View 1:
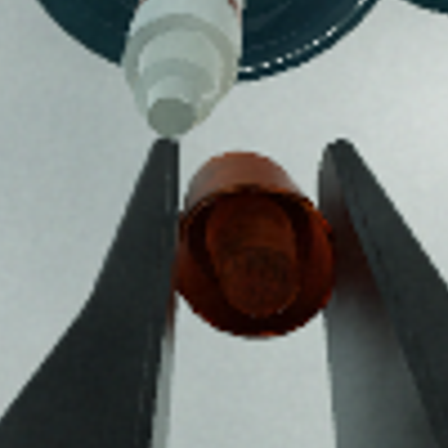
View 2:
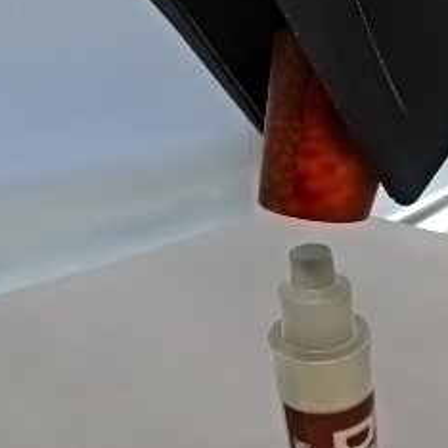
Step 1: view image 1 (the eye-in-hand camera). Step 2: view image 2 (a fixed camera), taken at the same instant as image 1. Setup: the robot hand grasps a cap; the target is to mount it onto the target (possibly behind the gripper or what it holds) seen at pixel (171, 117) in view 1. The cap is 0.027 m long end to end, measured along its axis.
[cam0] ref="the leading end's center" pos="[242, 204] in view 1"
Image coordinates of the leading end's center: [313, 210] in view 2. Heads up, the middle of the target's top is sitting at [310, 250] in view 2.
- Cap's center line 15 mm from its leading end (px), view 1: [244, 246]
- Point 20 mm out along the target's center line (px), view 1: [165, 200]
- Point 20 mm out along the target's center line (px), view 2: [302, 125]
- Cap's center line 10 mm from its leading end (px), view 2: [324, 133]
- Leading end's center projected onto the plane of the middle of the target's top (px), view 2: [318, 285]
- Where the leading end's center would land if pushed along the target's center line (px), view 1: [241, 159]
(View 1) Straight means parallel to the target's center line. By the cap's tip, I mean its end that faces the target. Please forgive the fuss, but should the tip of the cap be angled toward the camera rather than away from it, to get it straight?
Yes
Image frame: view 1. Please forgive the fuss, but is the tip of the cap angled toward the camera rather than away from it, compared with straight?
No
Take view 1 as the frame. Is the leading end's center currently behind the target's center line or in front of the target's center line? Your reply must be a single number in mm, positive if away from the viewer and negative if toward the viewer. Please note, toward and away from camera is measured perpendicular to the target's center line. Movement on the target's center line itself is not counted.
6.4
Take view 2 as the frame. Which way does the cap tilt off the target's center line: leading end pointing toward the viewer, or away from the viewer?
Toward
